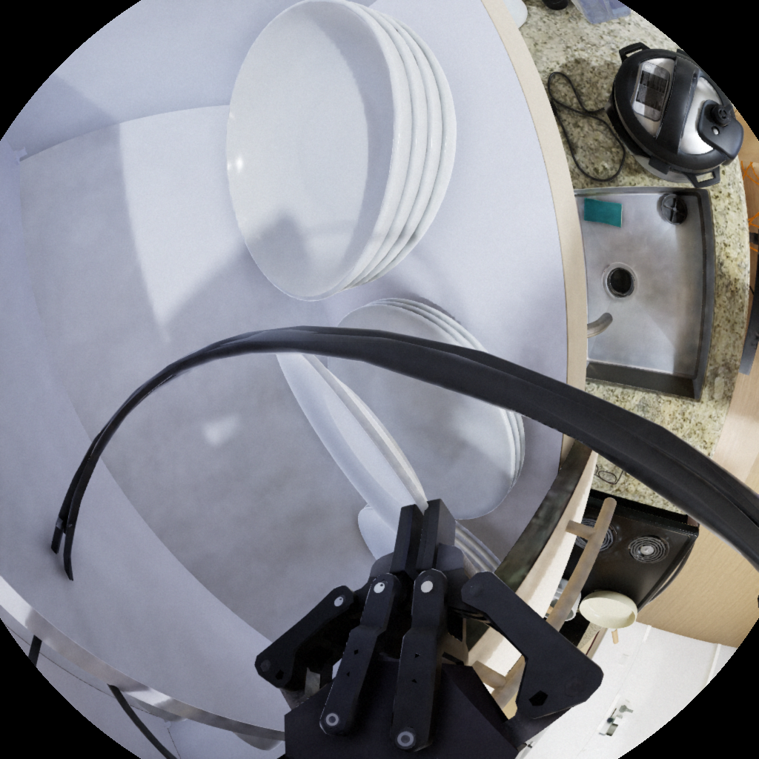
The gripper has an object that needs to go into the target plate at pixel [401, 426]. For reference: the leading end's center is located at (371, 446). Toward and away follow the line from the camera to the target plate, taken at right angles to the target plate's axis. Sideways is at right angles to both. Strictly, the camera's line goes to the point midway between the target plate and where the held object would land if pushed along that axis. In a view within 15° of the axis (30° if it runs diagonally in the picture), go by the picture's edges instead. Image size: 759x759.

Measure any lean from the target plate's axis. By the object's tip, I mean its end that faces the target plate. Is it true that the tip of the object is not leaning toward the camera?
No

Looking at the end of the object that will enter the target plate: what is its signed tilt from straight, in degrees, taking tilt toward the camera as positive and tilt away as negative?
14°

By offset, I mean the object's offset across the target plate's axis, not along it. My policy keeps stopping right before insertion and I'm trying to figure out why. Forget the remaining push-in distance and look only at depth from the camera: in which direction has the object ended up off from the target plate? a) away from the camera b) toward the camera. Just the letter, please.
b
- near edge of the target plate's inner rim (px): (472, 372)
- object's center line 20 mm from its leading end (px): (351, 460)
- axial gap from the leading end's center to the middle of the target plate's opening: 43 mm
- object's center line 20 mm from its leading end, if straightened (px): (352, 459)
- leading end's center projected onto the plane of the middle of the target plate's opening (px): (408, 419)
